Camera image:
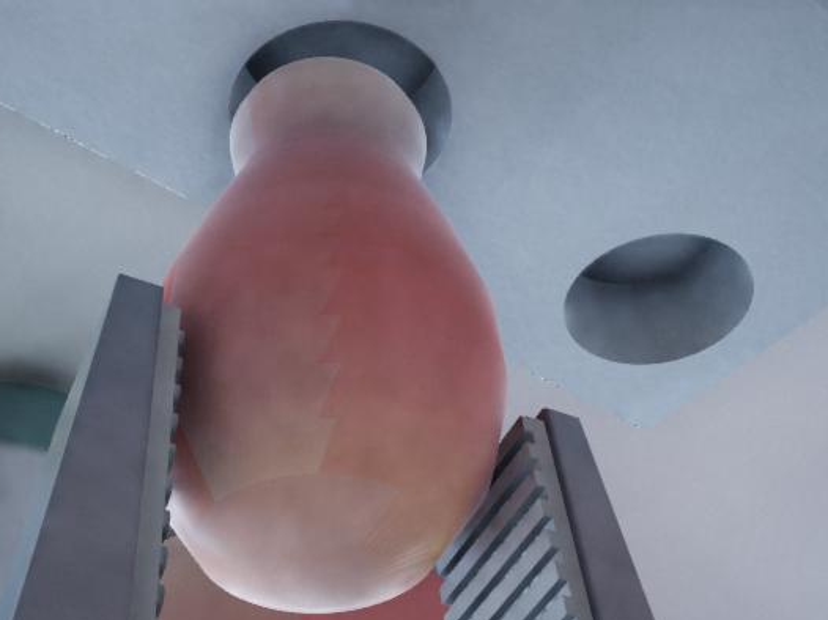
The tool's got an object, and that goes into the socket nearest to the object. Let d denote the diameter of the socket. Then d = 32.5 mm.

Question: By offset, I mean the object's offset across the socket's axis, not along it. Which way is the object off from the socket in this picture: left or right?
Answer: left
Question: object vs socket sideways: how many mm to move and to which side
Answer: 2 mm, right
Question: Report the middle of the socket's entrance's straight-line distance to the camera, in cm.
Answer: 17.8 cm
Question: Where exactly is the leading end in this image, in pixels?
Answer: (328, 135)
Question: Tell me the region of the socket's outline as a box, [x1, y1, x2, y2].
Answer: [228, 20, 451, 201]
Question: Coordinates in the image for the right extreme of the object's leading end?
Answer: (422, 136)
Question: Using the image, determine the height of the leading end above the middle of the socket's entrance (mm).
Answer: 4 mm
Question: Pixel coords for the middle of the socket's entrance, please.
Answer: (340, 117)
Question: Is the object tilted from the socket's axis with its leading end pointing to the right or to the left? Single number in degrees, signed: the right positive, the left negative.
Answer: 0.6
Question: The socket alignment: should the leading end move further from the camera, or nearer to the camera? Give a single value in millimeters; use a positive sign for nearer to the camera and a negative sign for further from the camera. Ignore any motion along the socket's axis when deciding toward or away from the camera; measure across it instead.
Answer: 0
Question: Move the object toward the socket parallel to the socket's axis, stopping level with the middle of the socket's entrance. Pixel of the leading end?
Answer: (328, 117)
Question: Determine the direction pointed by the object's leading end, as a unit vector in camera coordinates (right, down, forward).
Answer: [-0.02, -0.74, 0.67]
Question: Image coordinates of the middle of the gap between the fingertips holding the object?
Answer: (323, 435)
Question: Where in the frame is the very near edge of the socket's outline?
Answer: (341, 19)
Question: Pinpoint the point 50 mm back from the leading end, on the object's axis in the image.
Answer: (323, 397)
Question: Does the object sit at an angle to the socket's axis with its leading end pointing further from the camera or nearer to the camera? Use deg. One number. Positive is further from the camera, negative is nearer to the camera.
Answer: 1.4
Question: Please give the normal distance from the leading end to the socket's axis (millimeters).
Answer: 2 mm
